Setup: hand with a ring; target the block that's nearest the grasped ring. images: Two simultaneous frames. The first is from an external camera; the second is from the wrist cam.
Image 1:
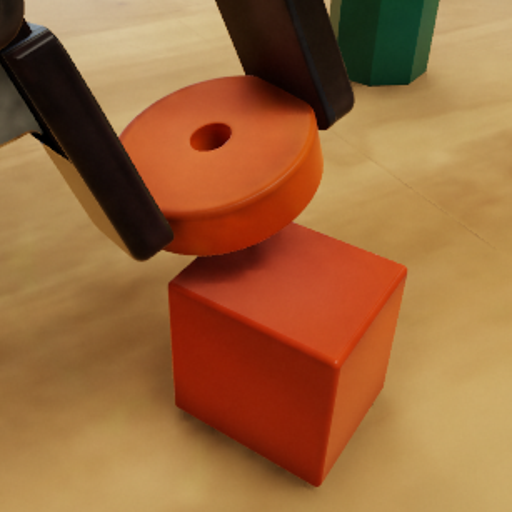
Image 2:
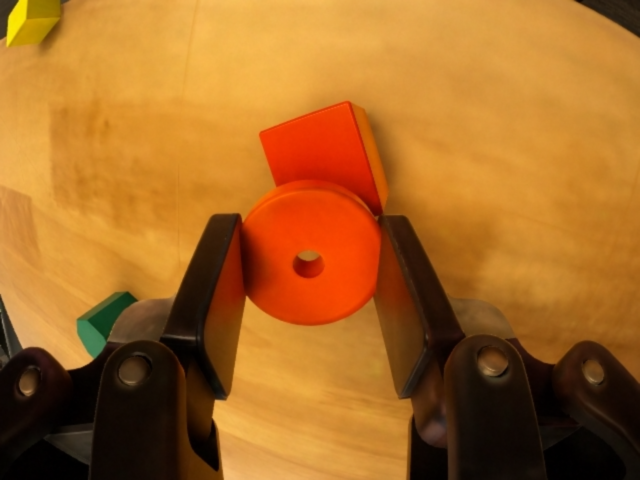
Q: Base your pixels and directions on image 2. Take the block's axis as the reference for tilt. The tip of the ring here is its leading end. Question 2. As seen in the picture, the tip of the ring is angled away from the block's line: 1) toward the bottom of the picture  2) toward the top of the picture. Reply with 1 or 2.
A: 2

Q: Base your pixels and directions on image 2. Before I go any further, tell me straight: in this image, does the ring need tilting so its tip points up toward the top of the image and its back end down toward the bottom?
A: No

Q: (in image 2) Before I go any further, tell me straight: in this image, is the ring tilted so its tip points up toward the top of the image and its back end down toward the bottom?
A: Yes

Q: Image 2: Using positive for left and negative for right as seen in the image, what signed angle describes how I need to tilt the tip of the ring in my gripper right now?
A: -17°

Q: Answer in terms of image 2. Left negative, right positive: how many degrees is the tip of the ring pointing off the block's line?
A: -17°

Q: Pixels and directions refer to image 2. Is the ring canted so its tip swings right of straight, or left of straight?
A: Left

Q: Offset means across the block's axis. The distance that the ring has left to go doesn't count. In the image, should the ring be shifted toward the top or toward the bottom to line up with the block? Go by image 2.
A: Toward the top
